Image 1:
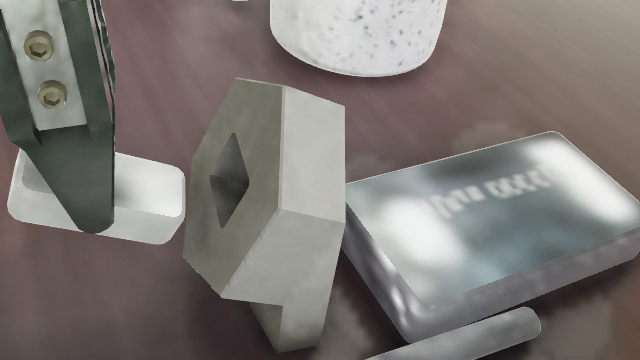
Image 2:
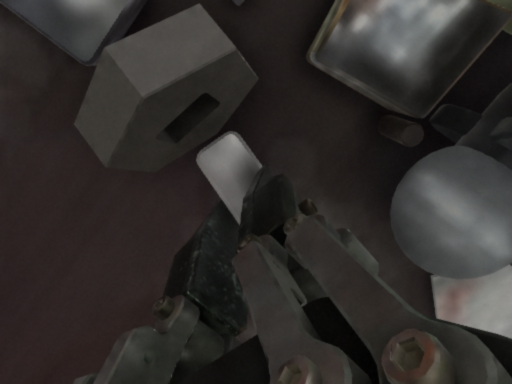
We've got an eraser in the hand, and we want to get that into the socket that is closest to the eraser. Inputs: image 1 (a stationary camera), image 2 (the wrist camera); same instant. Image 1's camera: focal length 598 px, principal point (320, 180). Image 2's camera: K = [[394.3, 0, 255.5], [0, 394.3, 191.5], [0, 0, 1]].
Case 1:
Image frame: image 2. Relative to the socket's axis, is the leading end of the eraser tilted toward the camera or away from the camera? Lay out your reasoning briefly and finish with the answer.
If it were straight, the eraser would be seen about 73° from end-on
It's seen about 76° from end-on
Its back end leans 76 - 73 = 3° away from the camera, so its leading end points toward the camera
Answer: toward
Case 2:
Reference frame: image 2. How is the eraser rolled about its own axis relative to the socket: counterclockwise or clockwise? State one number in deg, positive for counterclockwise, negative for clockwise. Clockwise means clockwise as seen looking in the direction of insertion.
-14
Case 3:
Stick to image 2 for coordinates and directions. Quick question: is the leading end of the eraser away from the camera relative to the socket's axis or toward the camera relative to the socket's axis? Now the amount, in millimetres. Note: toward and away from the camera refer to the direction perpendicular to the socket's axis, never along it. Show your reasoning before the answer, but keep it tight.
Image 2: leading end at (214, 144), socket at (189, 120)
Image 1: leading end at (178, 207), socket at (227, 179)
Let g be the gap along the axis, d the offset away from image 2's camera, and s the offset to the right in image 2
s ≈ 1.8 mm
In image 2 it looks 12.9 mm out along the axis: 0.93 g + 0.37 d = 12.9
In image 1 it looks 10.9 mm across the axis (down is positive): 0.68 d + 0.73 s = 10.9
Solving: g = 8.3 mm, d = 14.1 mm
Answer: away, 14.1 mm
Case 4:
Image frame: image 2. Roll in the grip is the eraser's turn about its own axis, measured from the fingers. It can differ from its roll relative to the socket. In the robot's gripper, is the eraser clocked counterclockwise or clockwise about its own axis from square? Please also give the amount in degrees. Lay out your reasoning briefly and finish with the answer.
Across its leading end, its midline runs from (196, 157) to (232, 132)
Square in the fingers, that would run from (198, 157) to (230, 130)
So it's rolled about 21° clockwise
Answer: clockwise, 21 degrees
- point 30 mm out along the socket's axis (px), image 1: (118, 152)
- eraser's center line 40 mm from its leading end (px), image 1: (22, 176)
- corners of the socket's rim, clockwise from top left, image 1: (234, 129), (250, 184), (221, 231), (208, 174)
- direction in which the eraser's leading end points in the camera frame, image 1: [0.86, 0.22, 0.47]
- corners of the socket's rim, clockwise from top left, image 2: (153, 138), (205, 91), (221, 103), (175, 144)
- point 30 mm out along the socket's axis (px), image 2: (241, 186)
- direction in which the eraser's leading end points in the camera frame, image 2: [-0.58, -0.81, 0.08]
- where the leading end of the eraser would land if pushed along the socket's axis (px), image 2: (201, 128)
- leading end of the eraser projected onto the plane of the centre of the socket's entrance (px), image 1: (206, 213)
